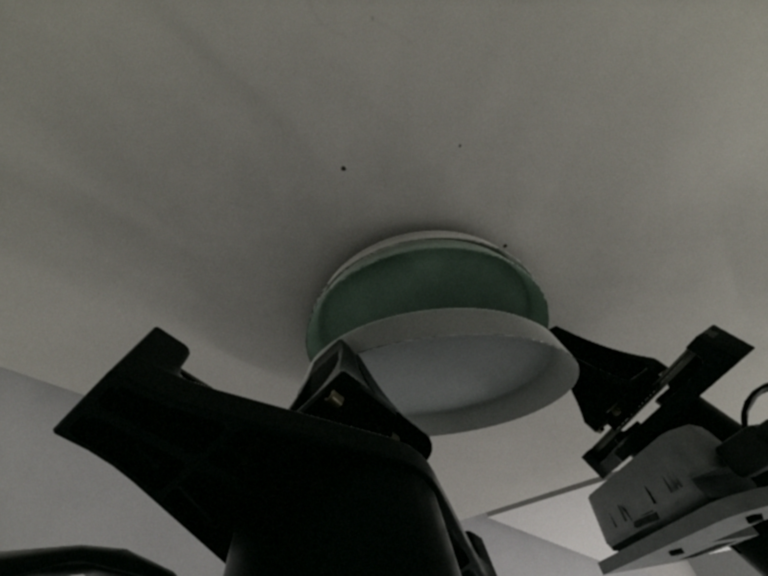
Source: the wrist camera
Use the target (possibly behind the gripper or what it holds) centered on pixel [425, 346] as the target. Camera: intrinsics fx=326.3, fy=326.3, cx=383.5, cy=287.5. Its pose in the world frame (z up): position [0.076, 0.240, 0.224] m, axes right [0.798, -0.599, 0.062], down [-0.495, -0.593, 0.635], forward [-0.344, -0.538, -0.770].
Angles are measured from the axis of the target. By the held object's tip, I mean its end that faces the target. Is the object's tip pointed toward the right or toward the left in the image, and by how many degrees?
Toward the right, 3°
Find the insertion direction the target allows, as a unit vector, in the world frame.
[0.00, 0.00, -1.00]
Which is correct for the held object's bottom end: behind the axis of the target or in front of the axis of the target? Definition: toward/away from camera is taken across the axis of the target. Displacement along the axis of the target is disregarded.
Behind
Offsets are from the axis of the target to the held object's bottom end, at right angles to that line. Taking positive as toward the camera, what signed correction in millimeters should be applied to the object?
+2.0 mm
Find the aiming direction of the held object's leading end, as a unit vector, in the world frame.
[0.13, 0.17, -0.98]
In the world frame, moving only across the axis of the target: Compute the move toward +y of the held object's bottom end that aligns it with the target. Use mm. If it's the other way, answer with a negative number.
1.3
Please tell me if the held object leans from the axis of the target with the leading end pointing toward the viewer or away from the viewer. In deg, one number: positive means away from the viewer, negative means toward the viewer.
-12
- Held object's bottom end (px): (429, 372)
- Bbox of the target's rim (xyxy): [308, 247, 545, 408]
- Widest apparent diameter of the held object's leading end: 240 px
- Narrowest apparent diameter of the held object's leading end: 101 px
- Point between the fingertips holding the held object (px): (335, 356)
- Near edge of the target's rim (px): (406, 251)
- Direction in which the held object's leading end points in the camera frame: [-0.06, -0.78, 0.62]
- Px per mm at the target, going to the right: 1.3
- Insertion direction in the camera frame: [-0.06, -0.64, 0.77]
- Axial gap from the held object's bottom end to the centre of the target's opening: 22.0 mm
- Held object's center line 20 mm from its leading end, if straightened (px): (434, 396)
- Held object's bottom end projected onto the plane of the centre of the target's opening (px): (424, 348)
